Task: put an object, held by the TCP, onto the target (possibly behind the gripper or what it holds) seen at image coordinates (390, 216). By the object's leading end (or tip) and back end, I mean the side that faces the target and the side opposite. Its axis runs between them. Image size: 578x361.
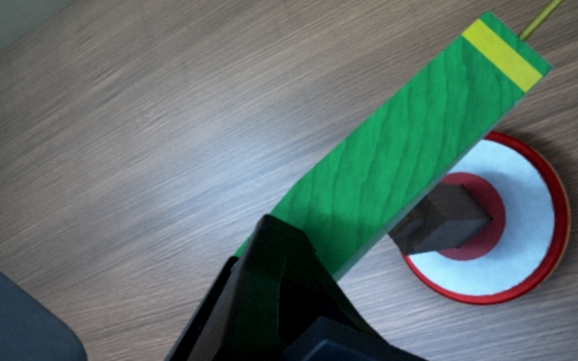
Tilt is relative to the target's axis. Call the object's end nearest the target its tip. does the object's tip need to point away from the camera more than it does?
no
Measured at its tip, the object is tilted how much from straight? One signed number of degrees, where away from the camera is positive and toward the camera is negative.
+4°
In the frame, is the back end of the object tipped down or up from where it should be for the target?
down
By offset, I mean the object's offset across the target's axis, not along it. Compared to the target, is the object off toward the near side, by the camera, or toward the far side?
Toward the far side, 2 mm.
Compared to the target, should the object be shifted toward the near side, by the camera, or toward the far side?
Toward the near side, 2 mm.
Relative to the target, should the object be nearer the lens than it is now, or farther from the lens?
Nearer
